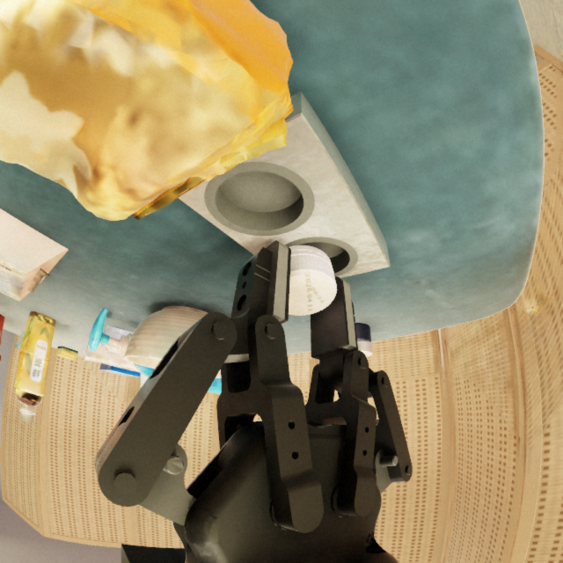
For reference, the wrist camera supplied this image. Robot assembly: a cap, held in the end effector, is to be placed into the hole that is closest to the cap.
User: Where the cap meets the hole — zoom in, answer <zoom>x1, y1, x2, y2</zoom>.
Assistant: <zoom>190, 170, 380, 360</zoom>
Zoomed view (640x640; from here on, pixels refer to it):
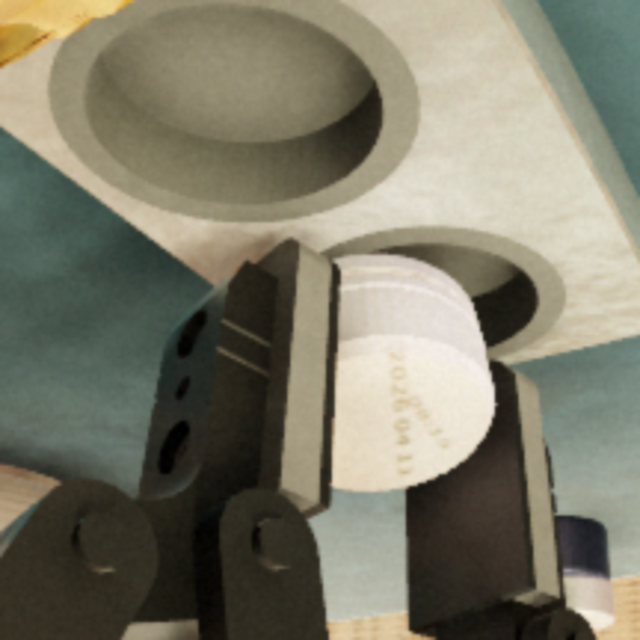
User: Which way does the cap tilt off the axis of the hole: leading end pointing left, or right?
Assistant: left
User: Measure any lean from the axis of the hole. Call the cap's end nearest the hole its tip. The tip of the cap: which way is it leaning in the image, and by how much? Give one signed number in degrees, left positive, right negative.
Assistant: 5.9°
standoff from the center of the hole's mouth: 5.3 mm
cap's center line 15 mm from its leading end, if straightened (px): x=364, y=432
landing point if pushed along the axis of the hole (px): x=366, y=307
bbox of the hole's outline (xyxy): [312, 243, 537, 358]
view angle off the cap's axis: 46.0°
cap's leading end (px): x=366, y=338
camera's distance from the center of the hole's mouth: 13.9 cm
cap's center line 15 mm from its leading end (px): x=375, y=417
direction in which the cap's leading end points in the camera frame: [-0.04, -0.74, 0.67]
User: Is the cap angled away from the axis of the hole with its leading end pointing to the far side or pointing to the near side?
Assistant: far side
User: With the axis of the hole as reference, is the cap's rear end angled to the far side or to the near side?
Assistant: near side
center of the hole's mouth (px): x=425, y=307
